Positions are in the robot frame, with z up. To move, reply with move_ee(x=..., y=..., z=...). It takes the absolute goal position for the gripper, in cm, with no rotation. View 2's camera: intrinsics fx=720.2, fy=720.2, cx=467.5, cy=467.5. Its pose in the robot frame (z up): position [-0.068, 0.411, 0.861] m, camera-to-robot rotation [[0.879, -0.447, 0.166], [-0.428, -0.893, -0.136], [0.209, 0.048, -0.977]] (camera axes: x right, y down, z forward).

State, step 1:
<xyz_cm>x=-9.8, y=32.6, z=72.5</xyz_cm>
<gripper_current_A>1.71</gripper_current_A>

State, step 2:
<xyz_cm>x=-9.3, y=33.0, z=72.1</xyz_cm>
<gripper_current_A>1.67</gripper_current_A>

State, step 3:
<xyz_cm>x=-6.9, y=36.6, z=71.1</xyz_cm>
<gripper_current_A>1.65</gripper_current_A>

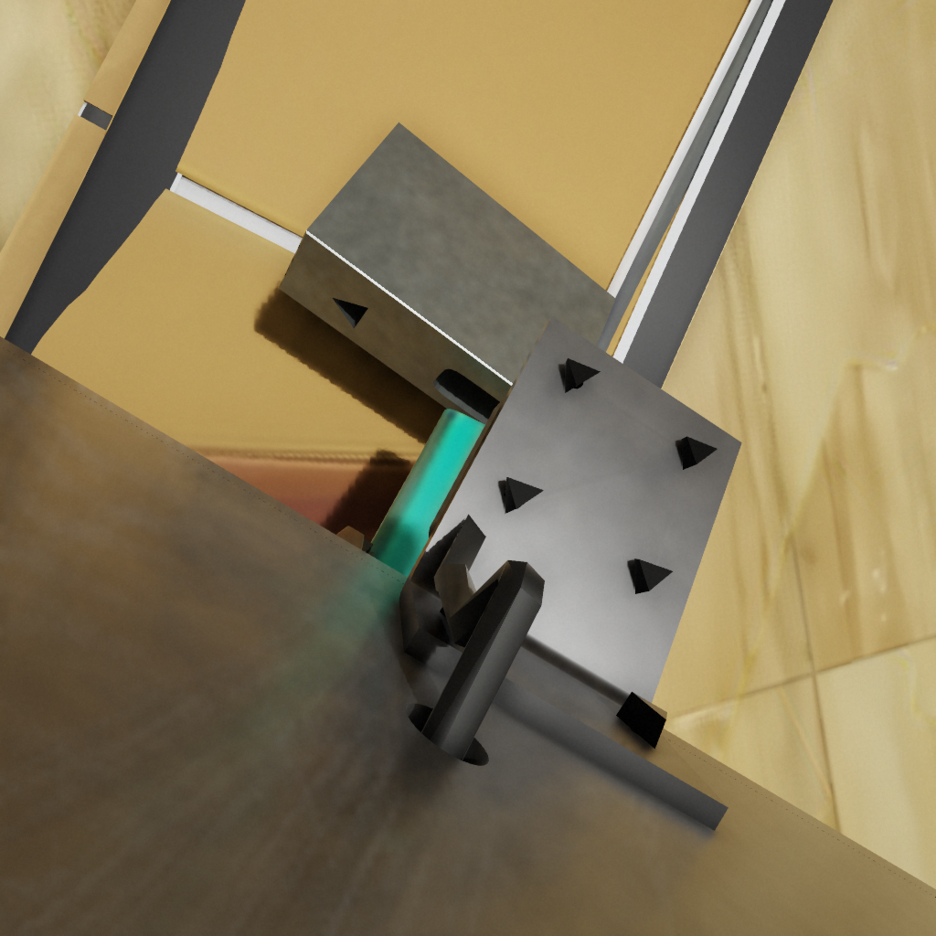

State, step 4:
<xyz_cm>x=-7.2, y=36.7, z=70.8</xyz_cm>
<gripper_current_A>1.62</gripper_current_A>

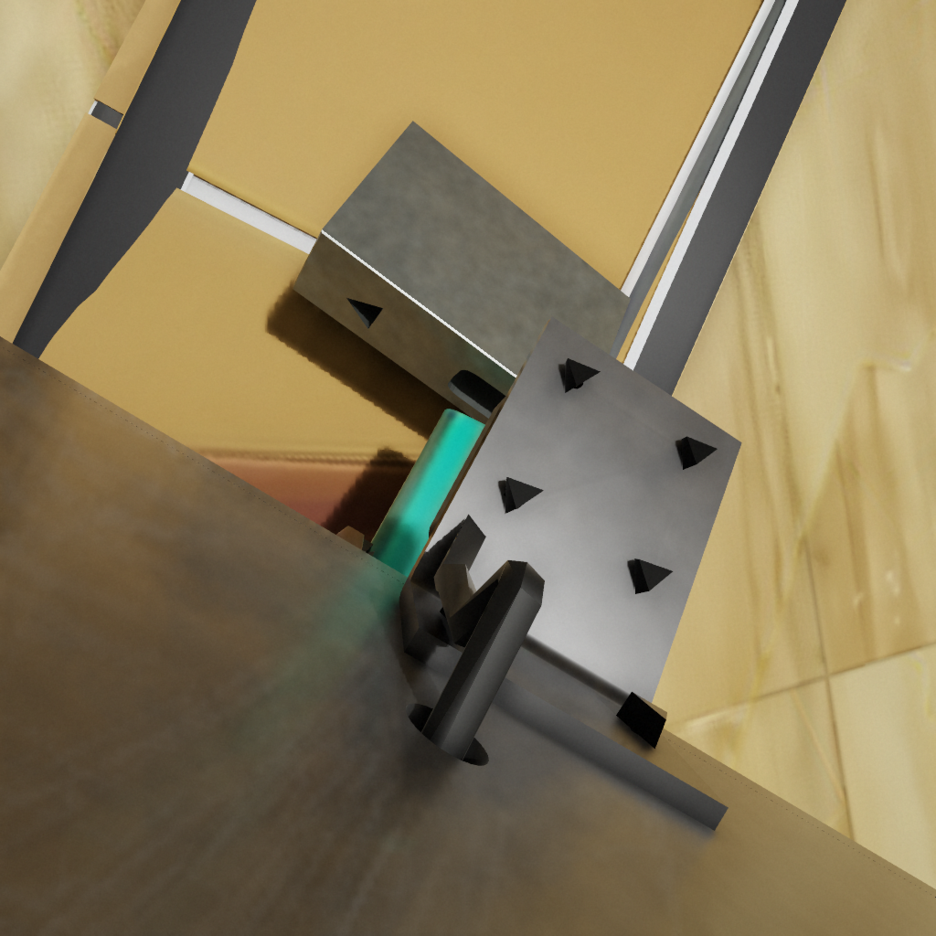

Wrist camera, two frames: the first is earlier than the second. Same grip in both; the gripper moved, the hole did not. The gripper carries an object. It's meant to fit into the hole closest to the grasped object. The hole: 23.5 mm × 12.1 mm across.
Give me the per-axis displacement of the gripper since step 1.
x=2.6, y=4.1, z=-1.7

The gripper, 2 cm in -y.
move_ee(x=-7.2, y=34.7, z=70.8)
